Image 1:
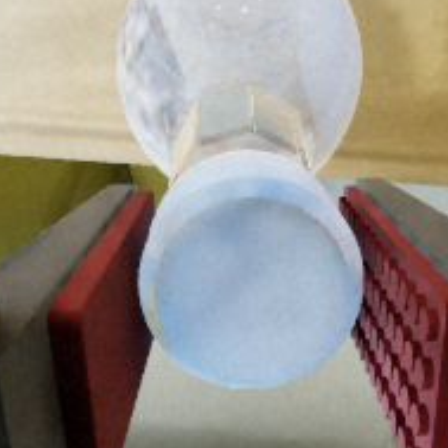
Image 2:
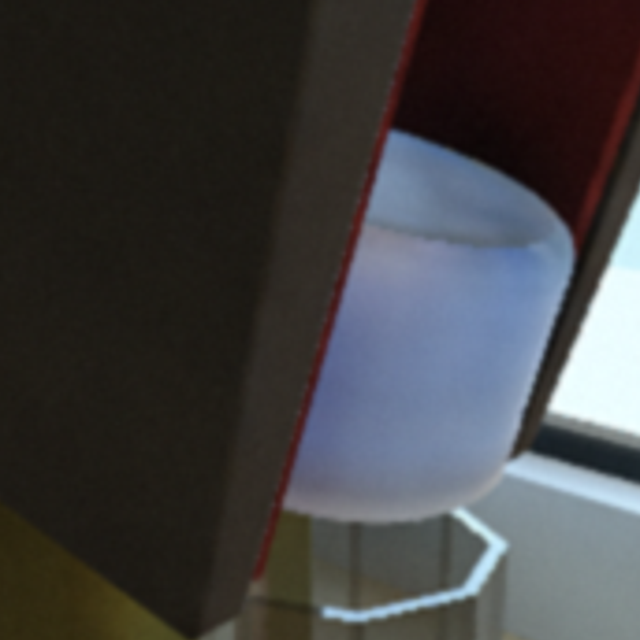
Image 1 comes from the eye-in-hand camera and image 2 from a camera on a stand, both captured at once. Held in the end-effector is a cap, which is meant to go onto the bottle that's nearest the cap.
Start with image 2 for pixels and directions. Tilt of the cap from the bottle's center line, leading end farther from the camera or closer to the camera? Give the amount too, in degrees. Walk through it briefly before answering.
If it were straight, the cap would be seen about 72° from end-on
It's seen about 61° from end-on
Its back end leans 72 - 61 = 11° closer to the camera, so its leading end points farther from the camera
Final answer: Farther, 11 degrees
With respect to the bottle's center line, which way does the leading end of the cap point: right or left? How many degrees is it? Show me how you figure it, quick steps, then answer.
Leading end at (325, 418)
20 mm back along its center line: (384, 203)
If it were straight, that would be at (329, 183)
The difference has a component of 55.9 px right
At about 12.87 px/mm, that's 55.9 / 12.87 = 4.3 mm
Its back end leans asin(4.3 / 20) = 12° that way, so its leading end points left
Final answer: Left, 12 degrees
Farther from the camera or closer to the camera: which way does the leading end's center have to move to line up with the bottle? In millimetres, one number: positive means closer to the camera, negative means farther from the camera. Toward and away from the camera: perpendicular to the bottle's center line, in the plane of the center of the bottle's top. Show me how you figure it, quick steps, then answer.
Image 2: leading end at (325, 418), bottle at (356, 546)
Image 1: leading end at (246, 247), bottle at (244, 196)
Let g be the gap along the axis, d the offset away from image 2's camera, and s the offset to the right in image 2
s ≈ -2.8 mm
In image 2 it looks 11.0 mm out along the axis: 0.91 g + 0.42 d + 0.01 s = 11.0
In image 1 it looks 0.3 mm across the axis (right is positive): -0.79 d - 0.61 s = 0.3
Solving: g = 11.3 mm, d = 1.8 mm
Final answer: 1.8
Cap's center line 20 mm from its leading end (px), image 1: (251, 287)
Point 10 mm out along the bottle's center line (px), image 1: (244, 226)
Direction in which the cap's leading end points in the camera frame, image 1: [-0.02, -0.39, 0.92]
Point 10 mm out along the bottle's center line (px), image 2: (359, 439)
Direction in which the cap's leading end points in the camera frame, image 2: [-0.33, 0.86, 0.40]
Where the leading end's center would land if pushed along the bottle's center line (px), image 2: (324, 538)
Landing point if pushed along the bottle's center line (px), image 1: (245, 212)
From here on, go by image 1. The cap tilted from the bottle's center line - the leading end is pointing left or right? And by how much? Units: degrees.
Left, 2 degrees
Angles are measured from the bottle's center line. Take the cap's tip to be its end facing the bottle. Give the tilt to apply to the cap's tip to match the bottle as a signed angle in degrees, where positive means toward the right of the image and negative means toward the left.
+2°
